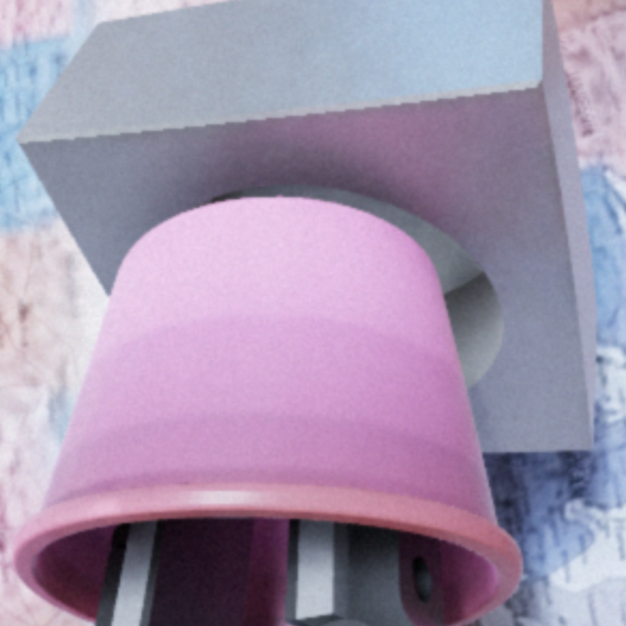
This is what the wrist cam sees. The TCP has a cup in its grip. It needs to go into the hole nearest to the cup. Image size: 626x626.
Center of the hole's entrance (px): (324, 316)
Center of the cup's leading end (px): (277, 301)
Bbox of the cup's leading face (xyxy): [116, 194, 440, 382]
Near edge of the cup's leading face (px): (307, 196)
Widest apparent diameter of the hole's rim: 354 px
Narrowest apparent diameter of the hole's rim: 220 px
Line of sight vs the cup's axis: 55 deg
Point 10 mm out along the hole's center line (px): (311, 358)
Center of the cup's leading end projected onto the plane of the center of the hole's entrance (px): (288, 271)
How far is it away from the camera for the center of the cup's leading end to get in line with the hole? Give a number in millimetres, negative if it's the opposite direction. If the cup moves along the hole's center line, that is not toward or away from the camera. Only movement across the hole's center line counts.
10
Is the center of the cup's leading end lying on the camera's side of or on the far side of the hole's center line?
Camera's side
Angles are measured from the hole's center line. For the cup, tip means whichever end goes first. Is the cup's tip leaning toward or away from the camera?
It's leaning toward the camera.
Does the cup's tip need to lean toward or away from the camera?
It needs to lean away from the camera.
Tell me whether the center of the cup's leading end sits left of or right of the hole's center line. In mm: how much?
Left, 9 mm
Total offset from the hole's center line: 13 mm
